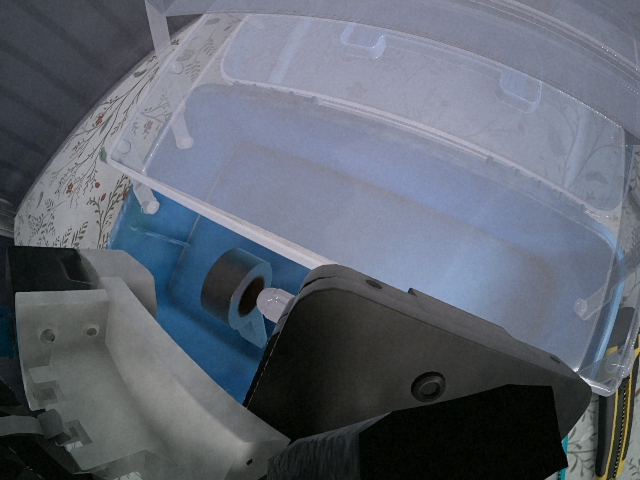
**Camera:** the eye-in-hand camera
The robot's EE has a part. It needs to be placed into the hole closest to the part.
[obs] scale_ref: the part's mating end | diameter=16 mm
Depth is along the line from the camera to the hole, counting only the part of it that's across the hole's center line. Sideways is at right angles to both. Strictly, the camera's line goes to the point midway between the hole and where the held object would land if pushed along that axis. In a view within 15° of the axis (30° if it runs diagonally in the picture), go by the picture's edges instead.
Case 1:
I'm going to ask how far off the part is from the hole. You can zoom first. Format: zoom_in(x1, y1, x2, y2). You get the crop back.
zoom_in(200, 230, 300, 330)
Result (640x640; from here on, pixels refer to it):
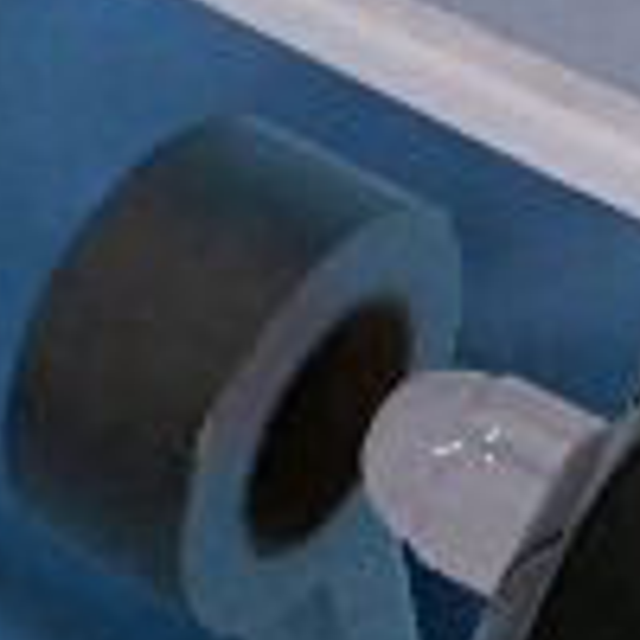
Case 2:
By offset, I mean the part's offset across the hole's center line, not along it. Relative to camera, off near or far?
Far
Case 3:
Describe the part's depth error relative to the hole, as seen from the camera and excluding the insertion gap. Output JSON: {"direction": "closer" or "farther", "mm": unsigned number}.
{"direction": "farther", "mm": 3.5}
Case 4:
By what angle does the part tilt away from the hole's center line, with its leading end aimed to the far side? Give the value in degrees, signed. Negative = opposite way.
-10
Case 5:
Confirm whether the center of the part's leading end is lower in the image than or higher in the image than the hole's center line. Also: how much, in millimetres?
2.0 mm higher
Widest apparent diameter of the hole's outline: 267 px
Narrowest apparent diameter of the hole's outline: 106 px
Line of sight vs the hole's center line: 67°
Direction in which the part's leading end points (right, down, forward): [-0.90, -0.42, 0.11]
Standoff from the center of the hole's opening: 1.7 mm
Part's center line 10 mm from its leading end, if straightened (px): [483, 478]
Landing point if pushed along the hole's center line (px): [358, 411]
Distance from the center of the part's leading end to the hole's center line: 4.0 mm
